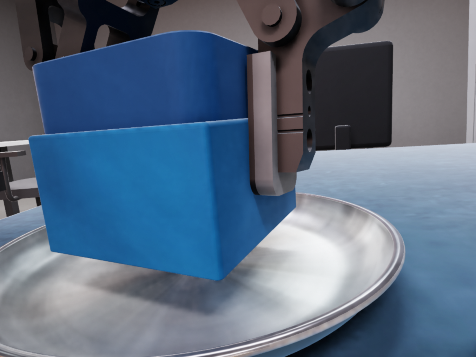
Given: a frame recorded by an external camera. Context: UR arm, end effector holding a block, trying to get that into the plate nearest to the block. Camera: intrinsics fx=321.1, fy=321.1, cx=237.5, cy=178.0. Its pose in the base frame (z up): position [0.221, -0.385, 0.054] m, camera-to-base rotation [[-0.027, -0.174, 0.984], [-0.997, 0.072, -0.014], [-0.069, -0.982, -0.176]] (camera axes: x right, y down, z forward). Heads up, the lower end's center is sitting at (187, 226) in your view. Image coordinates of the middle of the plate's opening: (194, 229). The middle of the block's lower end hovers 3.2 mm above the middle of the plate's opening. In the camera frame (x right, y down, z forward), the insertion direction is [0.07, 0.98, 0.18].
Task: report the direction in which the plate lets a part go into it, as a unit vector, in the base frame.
[0.00, 0.00, -1.00]
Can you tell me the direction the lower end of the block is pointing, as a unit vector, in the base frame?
[0.01, -0.01, -1.00]
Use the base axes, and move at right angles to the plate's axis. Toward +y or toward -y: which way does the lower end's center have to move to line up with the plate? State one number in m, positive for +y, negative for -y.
-0.002
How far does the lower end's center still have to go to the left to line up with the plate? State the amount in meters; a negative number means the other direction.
-0.003
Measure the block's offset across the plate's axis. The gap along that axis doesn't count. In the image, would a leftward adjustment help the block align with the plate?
No
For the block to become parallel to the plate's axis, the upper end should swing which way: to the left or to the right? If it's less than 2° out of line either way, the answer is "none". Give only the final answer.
none
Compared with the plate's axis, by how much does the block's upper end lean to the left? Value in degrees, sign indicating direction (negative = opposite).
0.7
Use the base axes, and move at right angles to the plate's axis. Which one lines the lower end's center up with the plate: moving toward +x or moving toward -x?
+x
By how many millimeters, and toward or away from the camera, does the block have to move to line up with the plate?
5 mm away from the camera.
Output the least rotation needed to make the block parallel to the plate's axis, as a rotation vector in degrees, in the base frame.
[1, 0, 0]
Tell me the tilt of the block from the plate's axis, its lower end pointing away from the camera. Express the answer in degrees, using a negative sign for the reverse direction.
0.4
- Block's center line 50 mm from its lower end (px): (170, 80)
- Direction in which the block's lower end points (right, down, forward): [0.08, 0.98, 0.18]
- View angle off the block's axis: 71.9°
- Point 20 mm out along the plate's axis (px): (189, 177)
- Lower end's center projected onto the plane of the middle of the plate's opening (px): (188, 235)
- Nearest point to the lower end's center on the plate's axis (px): (194, 221)
